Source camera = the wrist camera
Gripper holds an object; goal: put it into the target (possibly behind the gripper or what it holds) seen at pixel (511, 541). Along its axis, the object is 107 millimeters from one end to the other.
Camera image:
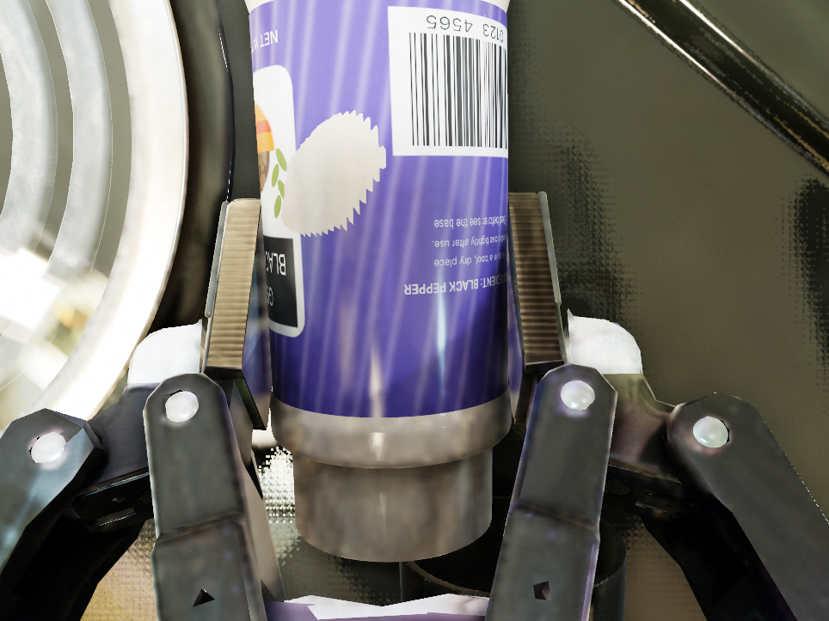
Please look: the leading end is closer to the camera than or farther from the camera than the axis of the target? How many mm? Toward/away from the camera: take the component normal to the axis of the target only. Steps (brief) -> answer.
Leading end at (394, 517), target at (511, 541)
Gap along the axis ≈ 5.5 mm
Pushed straight in, it lands at (395, 543)
Its miss has a component of 0.1 px farther from the camera
Scale that way ≈ 2.27 px/mm
Offset = 0.1 / 2.27 = 0.0 mm
So: 0.0 mm
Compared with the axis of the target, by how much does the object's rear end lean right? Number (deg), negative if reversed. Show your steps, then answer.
Leading end at (394, 517)
50 mm back along its center line: (386, 262)
If it were straight, that would be at (384, 262)
The difference has a component of 2.5 px right
At about 5.41 px/mm, that's 2.5 / 5.41 = 0.5 mm
Its rear end leans asin(0.5 / 50) = 1° that way, so its leading end points left
So: 1
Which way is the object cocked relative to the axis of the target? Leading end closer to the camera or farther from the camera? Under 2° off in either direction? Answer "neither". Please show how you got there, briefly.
Leading end at (394, 517)
50 mm back along its center line: (386, 262)
If it were straight, that would be at (384, 262)
The difference has a component of 0.2 px closer to the camera
At about 0.63 px/mm, that's 0.2 / 0.63 = 0.3 mm
Its rear end leans asin(0.3 / 50) = 0° that way
So: neither
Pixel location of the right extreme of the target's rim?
(616, 539)
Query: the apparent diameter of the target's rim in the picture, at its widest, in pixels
210 px
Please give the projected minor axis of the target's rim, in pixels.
94 px
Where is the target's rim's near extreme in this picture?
(521, 595)
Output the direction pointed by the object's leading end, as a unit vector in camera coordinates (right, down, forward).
[0.02, 0.98, 0.18]
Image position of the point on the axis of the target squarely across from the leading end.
(510, 515)
